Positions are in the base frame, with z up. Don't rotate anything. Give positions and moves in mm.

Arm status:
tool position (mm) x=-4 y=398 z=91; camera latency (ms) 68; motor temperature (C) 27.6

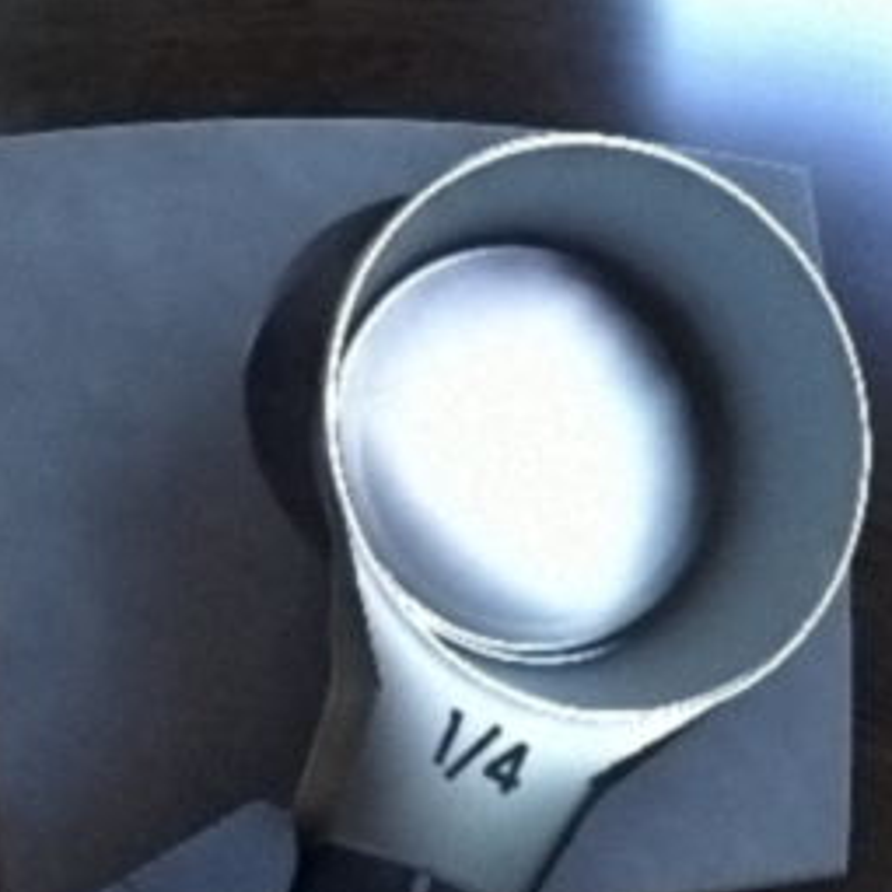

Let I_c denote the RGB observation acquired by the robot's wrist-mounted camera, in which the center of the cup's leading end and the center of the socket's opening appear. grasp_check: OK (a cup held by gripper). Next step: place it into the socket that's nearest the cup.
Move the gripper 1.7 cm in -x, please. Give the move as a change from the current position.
x=-17 y=0 z=0
